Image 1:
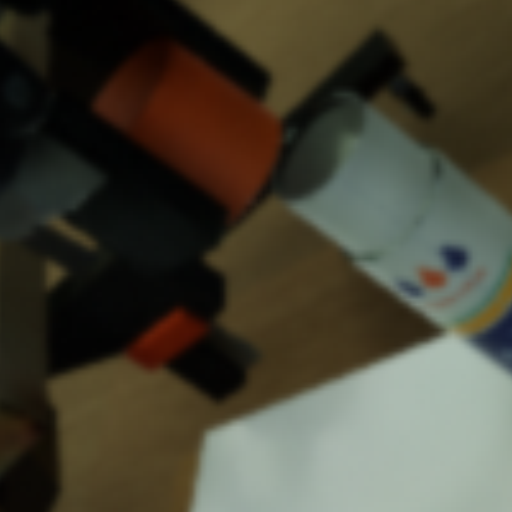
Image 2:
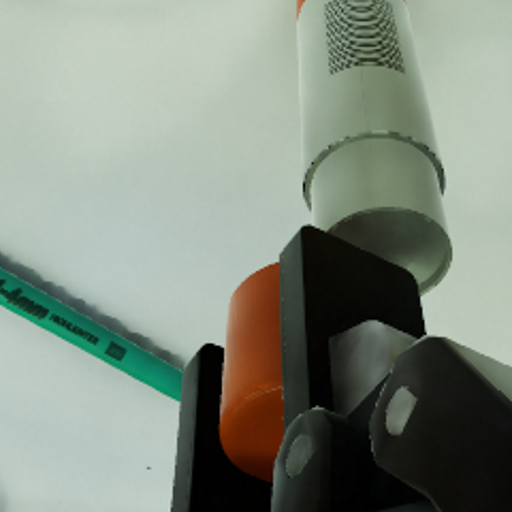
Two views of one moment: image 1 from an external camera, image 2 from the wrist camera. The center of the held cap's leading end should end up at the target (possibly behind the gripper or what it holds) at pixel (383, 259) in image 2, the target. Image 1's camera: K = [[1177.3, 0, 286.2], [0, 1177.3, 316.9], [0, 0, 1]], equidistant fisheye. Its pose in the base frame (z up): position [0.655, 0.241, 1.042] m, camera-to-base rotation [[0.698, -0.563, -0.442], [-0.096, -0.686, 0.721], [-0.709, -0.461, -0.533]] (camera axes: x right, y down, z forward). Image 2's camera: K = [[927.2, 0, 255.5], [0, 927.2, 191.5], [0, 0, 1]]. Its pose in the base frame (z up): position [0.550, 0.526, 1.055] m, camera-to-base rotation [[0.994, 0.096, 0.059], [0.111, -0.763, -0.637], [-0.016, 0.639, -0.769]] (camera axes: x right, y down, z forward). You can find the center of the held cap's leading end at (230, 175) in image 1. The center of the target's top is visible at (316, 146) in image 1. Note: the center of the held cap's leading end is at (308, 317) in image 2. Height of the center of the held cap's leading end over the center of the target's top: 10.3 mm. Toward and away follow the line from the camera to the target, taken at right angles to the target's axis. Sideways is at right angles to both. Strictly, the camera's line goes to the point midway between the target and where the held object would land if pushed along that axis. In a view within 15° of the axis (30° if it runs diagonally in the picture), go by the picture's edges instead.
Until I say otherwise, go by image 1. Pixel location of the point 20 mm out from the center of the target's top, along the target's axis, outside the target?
(237, 85)
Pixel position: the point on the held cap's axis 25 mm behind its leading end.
(121, 100)
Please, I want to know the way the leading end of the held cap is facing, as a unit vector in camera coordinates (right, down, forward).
[0.73, 0.47, 0.50]
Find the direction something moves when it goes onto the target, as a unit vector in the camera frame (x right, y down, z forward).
[0.71, 0.46, 0.53]
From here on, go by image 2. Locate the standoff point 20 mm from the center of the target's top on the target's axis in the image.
(394, 347)
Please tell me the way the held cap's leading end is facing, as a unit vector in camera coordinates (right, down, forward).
[0.03, -0.61, 0.79]
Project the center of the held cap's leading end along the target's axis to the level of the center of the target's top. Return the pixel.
(307, 273)
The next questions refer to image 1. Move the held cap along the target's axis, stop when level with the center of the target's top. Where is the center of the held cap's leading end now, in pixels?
(271, 205)
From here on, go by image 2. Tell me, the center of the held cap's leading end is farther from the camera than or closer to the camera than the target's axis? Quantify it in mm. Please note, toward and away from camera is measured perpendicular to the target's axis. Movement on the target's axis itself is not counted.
Farther, 2 mm
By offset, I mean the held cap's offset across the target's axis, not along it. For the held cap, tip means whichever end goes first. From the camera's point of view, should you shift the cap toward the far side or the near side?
The near side
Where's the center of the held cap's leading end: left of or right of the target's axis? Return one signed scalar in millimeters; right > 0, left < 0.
-13
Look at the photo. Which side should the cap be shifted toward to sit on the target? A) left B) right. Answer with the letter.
B
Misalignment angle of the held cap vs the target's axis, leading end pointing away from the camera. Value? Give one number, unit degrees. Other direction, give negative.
2
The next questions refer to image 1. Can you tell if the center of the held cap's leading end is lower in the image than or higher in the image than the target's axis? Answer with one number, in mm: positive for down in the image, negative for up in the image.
14
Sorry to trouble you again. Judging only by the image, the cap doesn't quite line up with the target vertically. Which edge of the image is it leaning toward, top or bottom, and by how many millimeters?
Bottom, 14 mm
